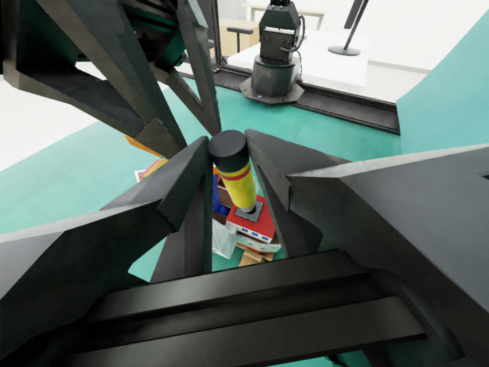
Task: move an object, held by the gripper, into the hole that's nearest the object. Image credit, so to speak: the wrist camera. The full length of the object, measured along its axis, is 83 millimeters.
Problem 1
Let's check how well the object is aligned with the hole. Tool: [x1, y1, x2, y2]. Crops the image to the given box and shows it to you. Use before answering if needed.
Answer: [200, 150, 300, 250]
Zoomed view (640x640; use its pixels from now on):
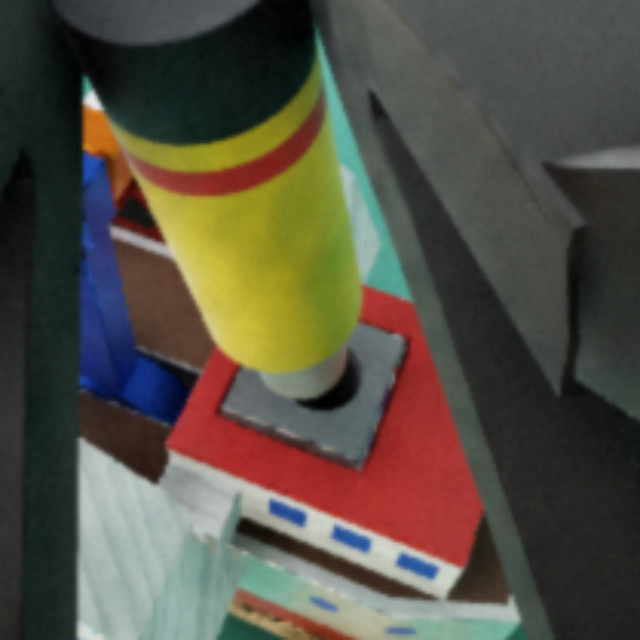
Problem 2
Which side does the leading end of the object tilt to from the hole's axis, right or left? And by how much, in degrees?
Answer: Right, 10°
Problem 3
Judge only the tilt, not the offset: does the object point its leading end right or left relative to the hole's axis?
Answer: Right
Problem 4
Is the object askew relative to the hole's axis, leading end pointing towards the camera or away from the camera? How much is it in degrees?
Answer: Away, 3°
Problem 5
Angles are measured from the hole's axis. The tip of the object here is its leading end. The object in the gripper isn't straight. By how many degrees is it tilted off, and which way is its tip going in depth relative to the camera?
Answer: 3°, tip away from the camera
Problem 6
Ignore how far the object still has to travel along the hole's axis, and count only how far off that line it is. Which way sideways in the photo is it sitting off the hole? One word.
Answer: left
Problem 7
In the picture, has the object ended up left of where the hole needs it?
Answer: Yes
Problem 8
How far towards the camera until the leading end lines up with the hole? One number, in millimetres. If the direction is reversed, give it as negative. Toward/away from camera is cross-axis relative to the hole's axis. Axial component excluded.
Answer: -9
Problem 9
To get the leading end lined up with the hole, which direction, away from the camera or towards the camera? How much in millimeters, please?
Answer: Away, 9 mm
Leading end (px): (304, 365)
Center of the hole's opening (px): (321, 373)
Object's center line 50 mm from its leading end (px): (243, 177)
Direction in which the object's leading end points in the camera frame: [0.16, 0.56, 0.82]
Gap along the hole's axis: 20 mm
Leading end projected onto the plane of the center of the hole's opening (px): (299, 417)
